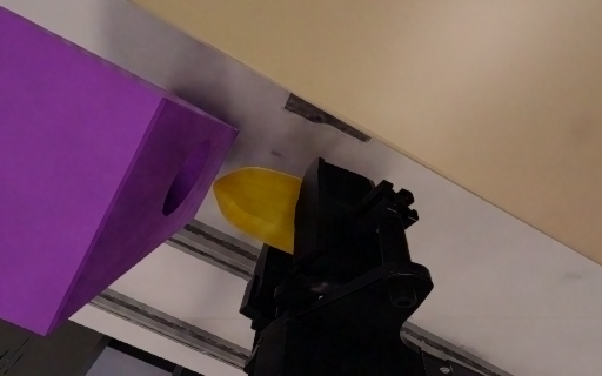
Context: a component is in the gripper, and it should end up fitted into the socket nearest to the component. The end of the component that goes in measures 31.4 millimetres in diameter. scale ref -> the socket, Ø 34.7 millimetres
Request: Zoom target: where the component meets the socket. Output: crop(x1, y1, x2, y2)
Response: crop(130, 100, 330, 300)
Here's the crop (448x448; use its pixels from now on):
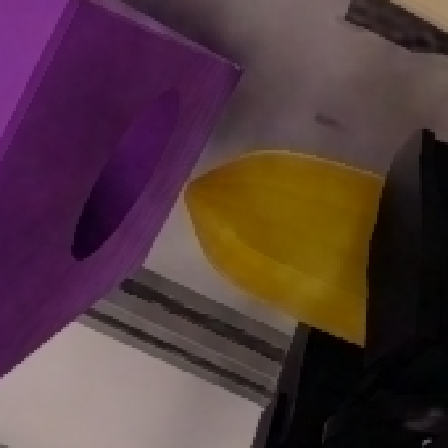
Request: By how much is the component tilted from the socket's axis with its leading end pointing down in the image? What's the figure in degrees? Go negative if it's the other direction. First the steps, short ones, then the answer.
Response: Leading end at [185, 189]
30 mm back along its center line: [339, 246]
If it were straight, that would be at [336, 267]
The difference has a component of 20.9 px up in the image
At about 5.42 px/mm, that's 20.9 / 5.42 = 3.9 mm
Its tail end leans asin(3.9 / 30) = 7° that way, so its leading end points down in the image
=> +7
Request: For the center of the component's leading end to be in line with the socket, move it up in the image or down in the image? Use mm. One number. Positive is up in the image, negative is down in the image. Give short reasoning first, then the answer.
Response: Leading end at [185, 189], socket at [130, 173]
Gap along the axis ≈ 10.2 mm
Pushed straight in, it lands at [132, 161]
Its miss has a component of 11.6 px up in the image
Scale that way ≈ 5.75 px/mm
Offset = 11.6 / 5.75 = 2.0 mm
=> -2.0
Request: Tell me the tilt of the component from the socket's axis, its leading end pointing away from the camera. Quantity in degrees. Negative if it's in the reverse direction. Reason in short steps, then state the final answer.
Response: If it were straight, the component would be seen about 82° from end-on
It's seen about 92° from end-on
Its tail end leans 92 - 82 = 10° farther from the camera, so its leading end points closer to the camera
=> -10
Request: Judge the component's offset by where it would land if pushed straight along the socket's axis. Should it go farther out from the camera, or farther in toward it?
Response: Farther out from the camera, 3.3 mm.
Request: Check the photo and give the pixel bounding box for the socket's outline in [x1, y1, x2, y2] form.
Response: [72, 88, 180, 260]
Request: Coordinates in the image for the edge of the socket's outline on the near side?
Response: [106, 162]
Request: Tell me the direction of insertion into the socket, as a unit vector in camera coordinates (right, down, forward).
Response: [-0.87, -0.47, -0.13]
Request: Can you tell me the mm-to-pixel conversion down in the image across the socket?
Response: 5.7
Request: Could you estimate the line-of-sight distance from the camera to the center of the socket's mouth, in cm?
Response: 12.3 cm
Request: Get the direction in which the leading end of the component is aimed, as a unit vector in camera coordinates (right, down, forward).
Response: [-0.88, -0.36, -0.32]
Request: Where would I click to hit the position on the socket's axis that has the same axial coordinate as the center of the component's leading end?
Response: [182, 200]
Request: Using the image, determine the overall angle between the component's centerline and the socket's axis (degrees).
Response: 13°
